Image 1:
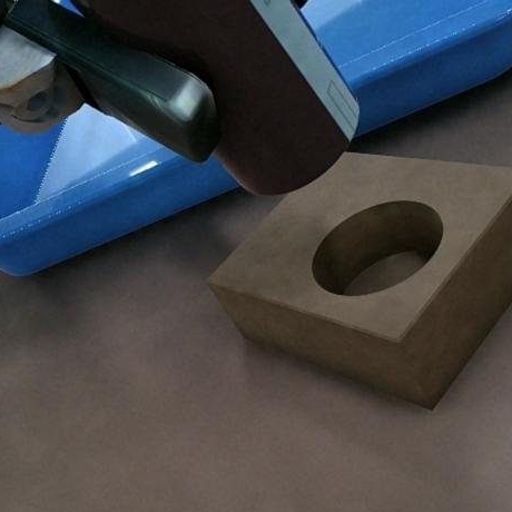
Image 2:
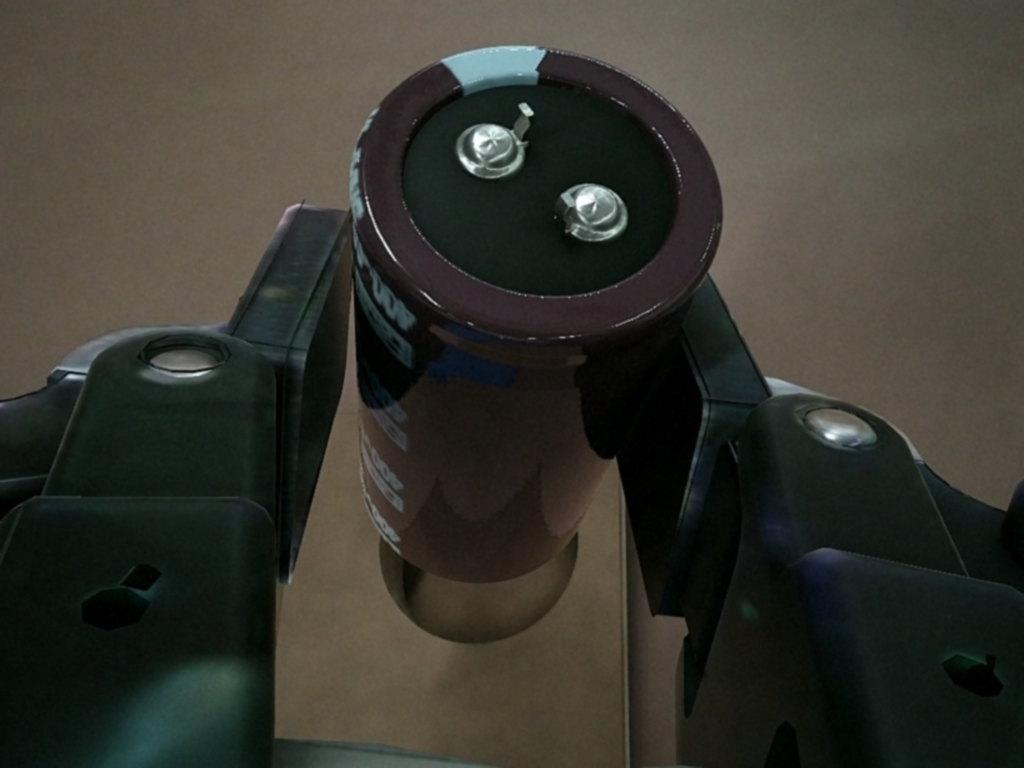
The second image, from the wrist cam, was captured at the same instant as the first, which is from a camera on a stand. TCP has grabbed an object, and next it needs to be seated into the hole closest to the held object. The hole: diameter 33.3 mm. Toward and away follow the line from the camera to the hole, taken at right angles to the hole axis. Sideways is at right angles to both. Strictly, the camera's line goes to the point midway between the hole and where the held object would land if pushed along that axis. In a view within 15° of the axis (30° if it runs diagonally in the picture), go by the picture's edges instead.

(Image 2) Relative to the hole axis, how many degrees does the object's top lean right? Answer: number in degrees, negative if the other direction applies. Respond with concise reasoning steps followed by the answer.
Bottom at (476, 474)
50 mm back along its center line: (525, 252)
If it were straight, that would be at (383, 279)
The difference has a component of 138.2 px right
At about 11.31 px/mm, that's 138.2 / 11.31 = 12.2 mm
Its top leans asin(12.2 / 50) = 14° that way, so its bottom points left
So: 14
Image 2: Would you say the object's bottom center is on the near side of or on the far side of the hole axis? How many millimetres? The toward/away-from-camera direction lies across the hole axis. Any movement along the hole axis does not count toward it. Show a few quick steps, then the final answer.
Image 2: bottom at (476, 474), hole at (477, 541)
Image 1: bottom at (296, 139), hole at (375, 246)
Let g be the gap along the axis, d the offset away from image 2's camera, and s the offset to the right in image 2
s ≈ 4.4 mm
In image 2 it looks 7.6 mm out along the axis: 0.32 g + 0.95 d - 0.04 s = 7.6
In image 1 it looks 27.6 mm out along the axis: 0.81 g - 0.23 d - 0.54 s = 27.6
Solving: g = 35.9 mm, d = -3.9 mm
So: 3.9 mm to the near side
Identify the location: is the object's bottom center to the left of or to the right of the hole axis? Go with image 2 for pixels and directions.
Right
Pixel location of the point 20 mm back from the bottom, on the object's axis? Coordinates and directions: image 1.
(244, 73)
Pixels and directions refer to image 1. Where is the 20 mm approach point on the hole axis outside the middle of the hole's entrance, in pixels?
(345, 181)
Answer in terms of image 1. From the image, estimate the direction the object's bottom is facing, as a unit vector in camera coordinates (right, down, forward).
[0.52, 0.46, 0.72]
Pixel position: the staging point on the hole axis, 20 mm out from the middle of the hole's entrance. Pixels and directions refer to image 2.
(455, 503)
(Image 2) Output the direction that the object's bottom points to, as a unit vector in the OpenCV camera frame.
[-0.12, 0.47, 0.87]
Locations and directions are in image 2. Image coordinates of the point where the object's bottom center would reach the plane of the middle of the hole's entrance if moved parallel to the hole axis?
(512, 549)
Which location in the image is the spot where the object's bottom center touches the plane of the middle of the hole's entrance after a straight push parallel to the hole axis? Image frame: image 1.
(357, 261)
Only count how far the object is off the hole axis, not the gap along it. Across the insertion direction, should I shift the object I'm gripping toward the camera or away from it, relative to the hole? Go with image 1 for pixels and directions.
I should shift it away from the camera.
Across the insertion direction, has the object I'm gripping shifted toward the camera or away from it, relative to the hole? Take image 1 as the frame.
It has shifted toward the camera.
